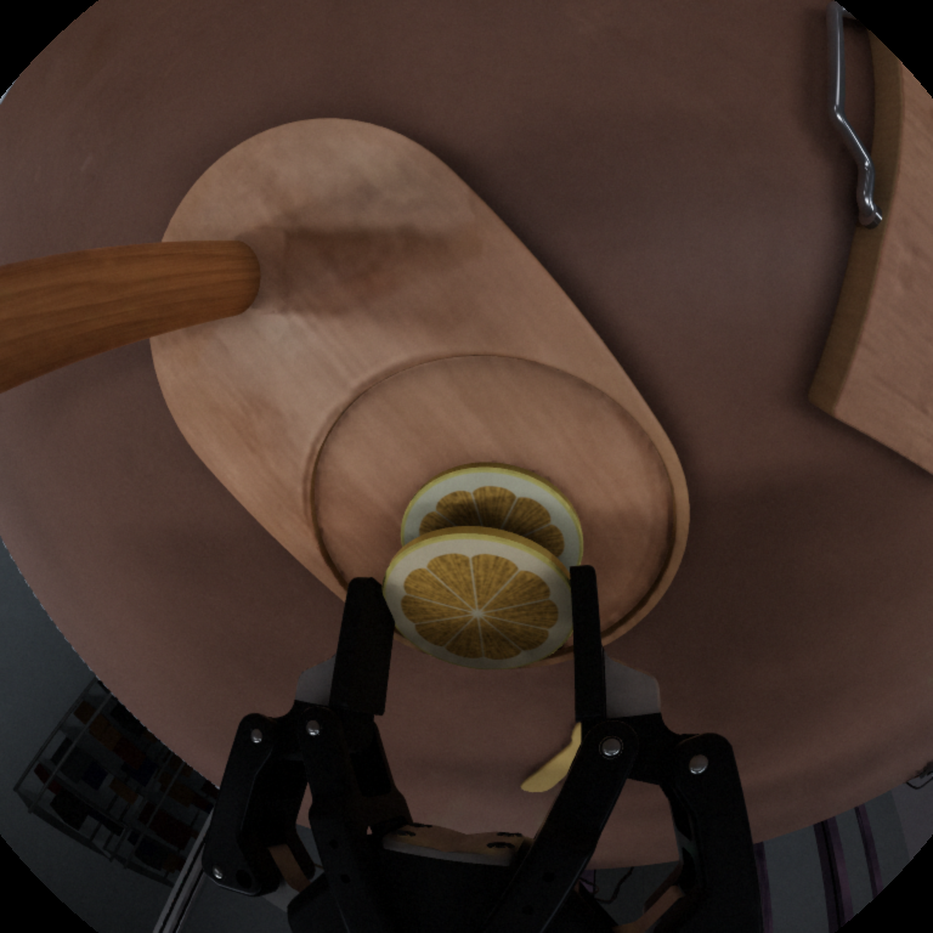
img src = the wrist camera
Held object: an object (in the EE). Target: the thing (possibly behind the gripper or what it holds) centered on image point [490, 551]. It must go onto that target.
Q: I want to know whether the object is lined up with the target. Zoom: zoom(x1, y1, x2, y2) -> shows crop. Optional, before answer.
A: zoom(360, 360, 740, 740)
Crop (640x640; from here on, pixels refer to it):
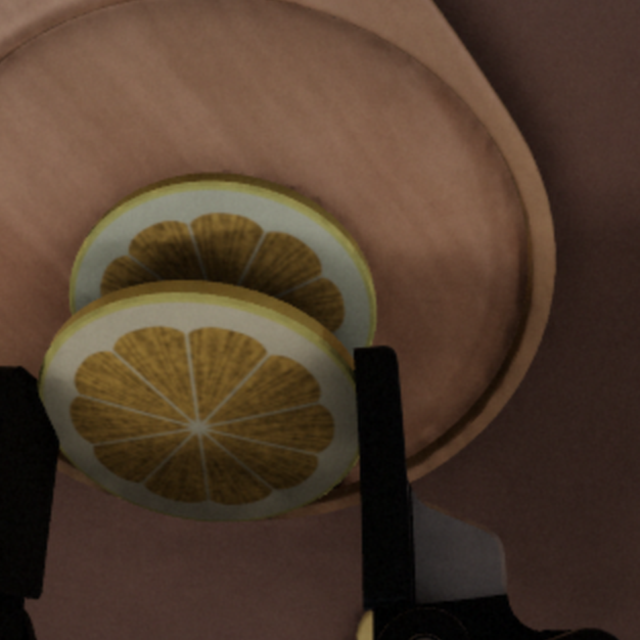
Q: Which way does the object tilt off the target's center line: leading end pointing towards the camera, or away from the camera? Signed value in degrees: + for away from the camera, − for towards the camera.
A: -0.4
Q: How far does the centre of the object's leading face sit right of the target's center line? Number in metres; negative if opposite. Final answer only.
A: -0.0001
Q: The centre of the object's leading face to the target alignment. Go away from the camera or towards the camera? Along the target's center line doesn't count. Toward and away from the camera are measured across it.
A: towards
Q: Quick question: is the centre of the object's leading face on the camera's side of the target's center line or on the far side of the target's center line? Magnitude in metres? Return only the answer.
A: far side, 0.0089 m
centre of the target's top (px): (219, 322)
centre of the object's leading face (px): (202, 410)
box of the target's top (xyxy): [70, 184, 377, 428]
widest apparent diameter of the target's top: 310 px
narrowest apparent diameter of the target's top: 241 px
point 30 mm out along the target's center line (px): (196, 443)
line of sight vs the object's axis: 47.0°
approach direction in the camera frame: [0.16, -0.45, 0.88]
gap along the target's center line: 0.0146 m
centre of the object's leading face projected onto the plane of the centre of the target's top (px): (212, 357)
